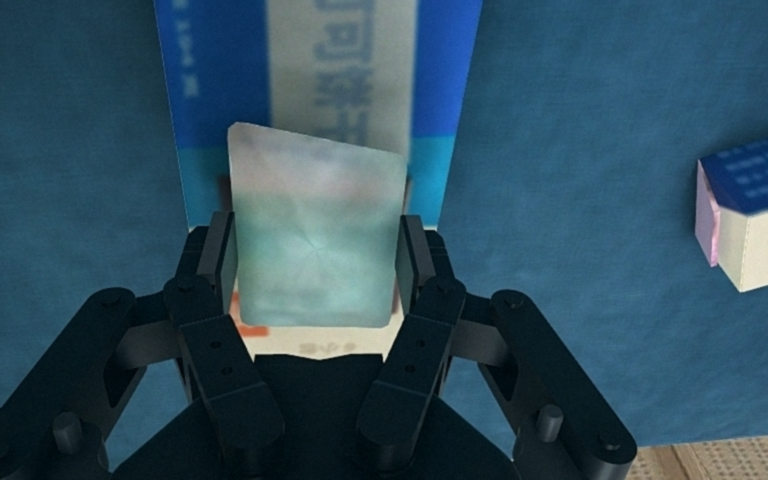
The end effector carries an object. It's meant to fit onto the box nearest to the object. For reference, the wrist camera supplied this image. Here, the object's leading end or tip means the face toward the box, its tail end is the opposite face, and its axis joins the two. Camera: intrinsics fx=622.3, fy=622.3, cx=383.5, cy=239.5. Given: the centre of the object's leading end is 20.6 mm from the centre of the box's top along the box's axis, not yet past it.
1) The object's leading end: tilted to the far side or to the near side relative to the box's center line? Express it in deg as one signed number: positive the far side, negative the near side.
5

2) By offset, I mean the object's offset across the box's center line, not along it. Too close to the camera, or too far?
Too far.

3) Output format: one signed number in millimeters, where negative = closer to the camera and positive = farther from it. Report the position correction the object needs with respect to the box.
-1

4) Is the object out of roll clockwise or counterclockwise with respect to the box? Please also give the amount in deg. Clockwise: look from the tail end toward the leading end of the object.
0 degrees

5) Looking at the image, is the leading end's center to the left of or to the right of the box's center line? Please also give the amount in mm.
1 mm left

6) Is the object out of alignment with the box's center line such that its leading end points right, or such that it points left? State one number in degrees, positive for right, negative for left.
3

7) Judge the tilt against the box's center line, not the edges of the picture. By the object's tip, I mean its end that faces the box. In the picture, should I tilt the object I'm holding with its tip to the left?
Yes

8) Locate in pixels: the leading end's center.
(318, 236)

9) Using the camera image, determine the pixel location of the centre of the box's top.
(318, 197)

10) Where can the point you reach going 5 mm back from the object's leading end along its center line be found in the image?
(318, 245)

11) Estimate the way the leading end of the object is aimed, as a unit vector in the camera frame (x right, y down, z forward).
[-0.07, -0.61, 0.79]

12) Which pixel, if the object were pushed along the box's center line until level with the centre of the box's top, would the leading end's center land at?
(316, 199)
